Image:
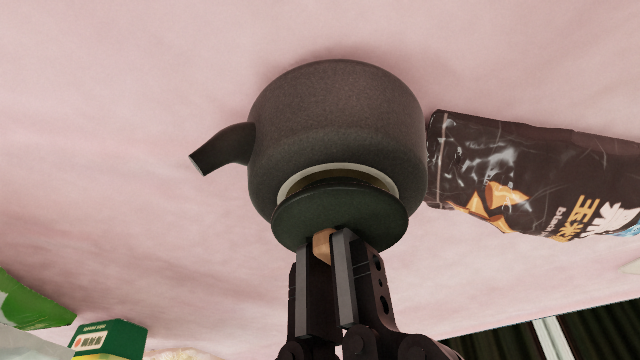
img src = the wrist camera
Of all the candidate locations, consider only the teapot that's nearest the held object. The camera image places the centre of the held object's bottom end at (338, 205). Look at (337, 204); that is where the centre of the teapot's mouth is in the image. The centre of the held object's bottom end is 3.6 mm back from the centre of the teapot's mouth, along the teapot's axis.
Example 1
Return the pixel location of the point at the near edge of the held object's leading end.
(336, 175)
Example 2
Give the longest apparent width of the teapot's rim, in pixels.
107
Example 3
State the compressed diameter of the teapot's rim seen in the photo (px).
63
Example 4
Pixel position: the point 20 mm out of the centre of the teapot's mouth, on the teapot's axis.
(339, 240)
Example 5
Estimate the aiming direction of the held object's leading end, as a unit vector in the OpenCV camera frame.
[-0.01, -0.76, 0.64]
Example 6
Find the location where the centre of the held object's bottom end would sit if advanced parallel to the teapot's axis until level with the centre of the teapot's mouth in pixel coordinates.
(337, 199)
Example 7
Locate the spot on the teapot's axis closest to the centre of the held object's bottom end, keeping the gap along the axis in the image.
(338, 210)
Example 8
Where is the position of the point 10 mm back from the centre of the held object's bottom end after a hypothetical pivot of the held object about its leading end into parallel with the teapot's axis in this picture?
(339, 223)
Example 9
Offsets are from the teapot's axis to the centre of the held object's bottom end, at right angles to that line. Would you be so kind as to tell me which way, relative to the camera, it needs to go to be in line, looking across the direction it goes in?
Away from the camera
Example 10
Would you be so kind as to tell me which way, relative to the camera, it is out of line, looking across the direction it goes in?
Toward the camera
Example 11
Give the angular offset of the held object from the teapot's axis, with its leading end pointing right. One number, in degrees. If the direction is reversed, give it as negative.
0
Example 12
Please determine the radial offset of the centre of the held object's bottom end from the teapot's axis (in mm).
4.0
